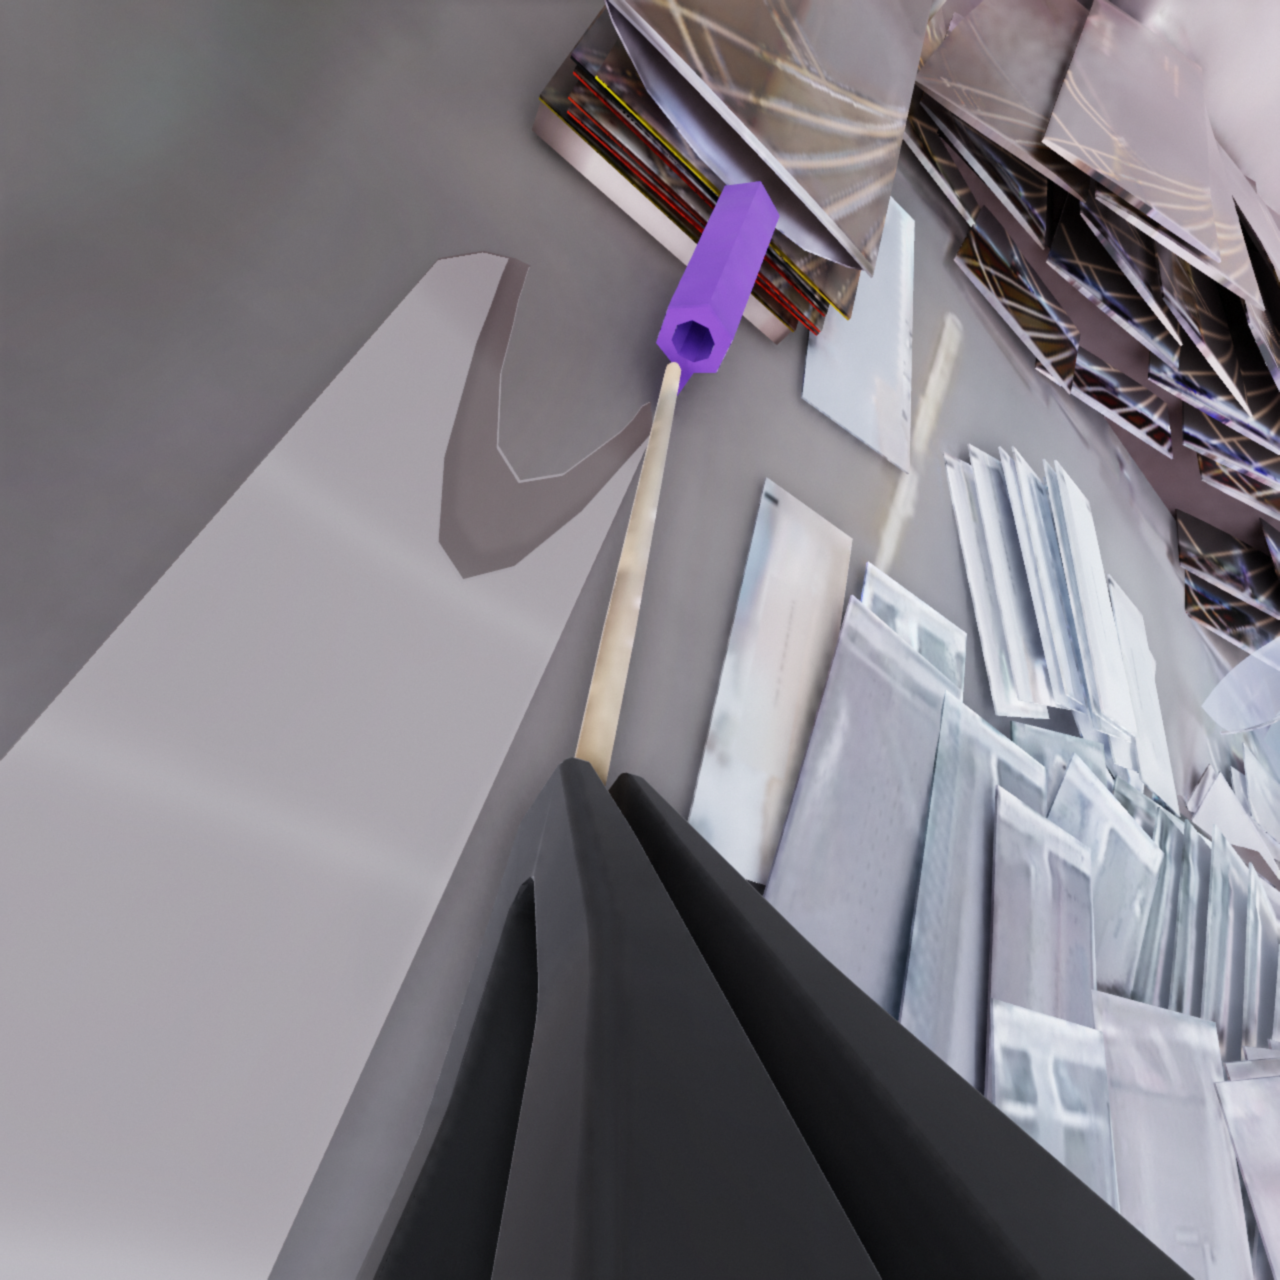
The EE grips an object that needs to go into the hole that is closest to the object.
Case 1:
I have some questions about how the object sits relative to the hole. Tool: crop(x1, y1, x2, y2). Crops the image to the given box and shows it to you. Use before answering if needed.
crop(590, 270, 810, 490)
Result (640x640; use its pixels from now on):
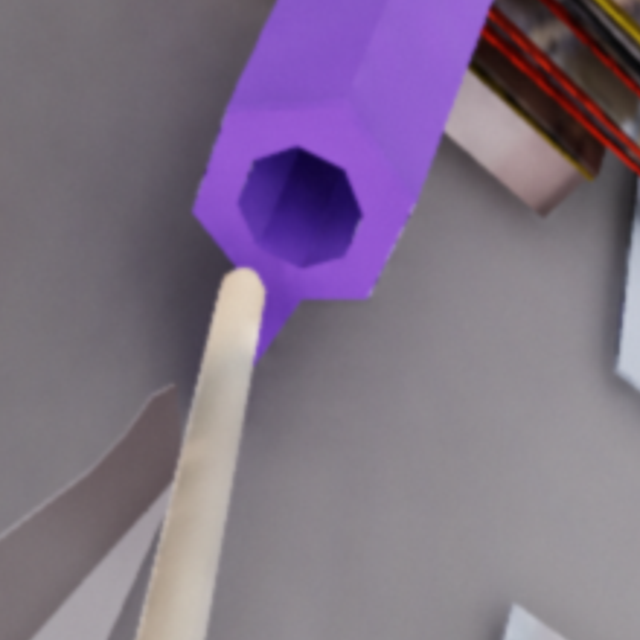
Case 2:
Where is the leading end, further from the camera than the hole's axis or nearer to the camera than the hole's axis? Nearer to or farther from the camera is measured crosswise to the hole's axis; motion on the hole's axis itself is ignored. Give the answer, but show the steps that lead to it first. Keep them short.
Leading end at (244, 280), hole at (299, 209)
Gap along the axis ≈ 2.7 mm
Pushed straight in, it lands at (255, 255)
Its miss has a component of 60.7 px further from the camera
Scale that way ≈ 12.75 px/mm
Offset = 60.7 / 12.75 = 4.8 mm
Answer: further
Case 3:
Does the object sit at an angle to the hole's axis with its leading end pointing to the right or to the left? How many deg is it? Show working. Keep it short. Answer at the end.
Leading end at (244, 280)
30 mm back along its center line: (175, 612)
If it were straight, that would be at (107, 599)
The difference has a component of 67.7 px to the right
At about 16.23 px/mm, that's 67.7 / 16.23 = 4.2 mm
Its rear end leans asin(4.2 / 30) = 8° that way, so its leading end points to the left
Answer: 8 degrees left
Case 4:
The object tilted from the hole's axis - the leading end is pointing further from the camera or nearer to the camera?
further
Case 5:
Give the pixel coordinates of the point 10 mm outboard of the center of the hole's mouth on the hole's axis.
(258, 308)
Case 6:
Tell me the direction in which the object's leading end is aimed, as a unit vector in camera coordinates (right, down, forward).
[0.17, -0.90, 0.41]
